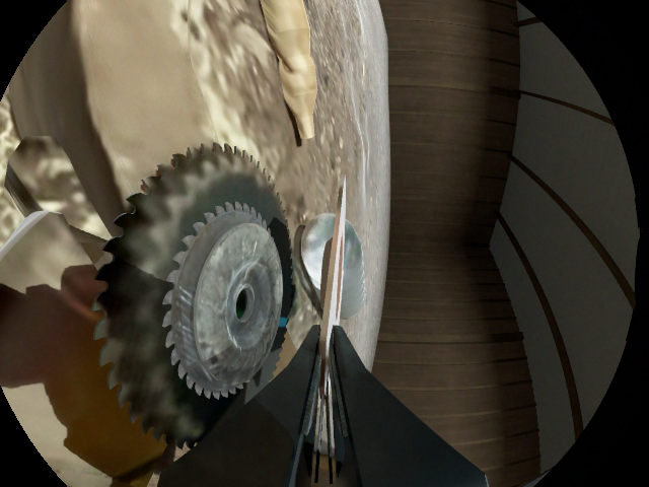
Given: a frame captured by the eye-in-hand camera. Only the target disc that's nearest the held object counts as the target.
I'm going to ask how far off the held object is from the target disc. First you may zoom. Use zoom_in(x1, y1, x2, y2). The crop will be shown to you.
zoom_in(90, 150, 390, 450)
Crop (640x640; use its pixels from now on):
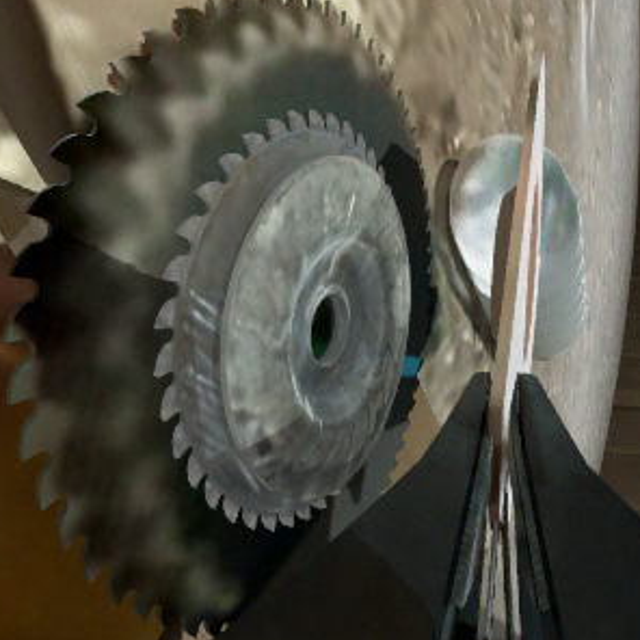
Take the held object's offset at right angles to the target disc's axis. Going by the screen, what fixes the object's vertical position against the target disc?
Bring it lower
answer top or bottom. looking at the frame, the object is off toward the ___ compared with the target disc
top
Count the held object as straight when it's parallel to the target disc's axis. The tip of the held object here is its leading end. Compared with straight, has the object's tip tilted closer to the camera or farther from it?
Closer to the camera.
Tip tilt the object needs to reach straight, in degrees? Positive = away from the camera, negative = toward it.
+7°
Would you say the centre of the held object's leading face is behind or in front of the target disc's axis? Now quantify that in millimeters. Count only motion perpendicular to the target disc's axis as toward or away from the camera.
behind, 13.4 mm
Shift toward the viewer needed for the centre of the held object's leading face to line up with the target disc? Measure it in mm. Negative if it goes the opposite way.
+13.4
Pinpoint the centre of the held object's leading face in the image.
(500, 267)
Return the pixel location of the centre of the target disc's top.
(344, 322)
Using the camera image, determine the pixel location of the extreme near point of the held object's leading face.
(491, 260)
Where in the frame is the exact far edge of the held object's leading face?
(506, 272)
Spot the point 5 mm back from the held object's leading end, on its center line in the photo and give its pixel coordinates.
(519, 268)
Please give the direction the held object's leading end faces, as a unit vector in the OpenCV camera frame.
[-0.99, -0.06, 0.11]
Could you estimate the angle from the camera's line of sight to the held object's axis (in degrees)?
84°
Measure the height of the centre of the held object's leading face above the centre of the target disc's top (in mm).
37.0 mm
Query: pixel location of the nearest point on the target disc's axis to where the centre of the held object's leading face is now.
(481, 340)
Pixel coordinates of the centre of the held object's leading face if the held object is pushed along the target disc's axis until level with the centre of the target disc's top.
(374, 257)
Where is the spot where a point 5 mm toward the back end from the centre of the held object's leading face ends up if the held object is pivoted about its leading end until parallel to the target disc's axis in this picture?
(519, 268)
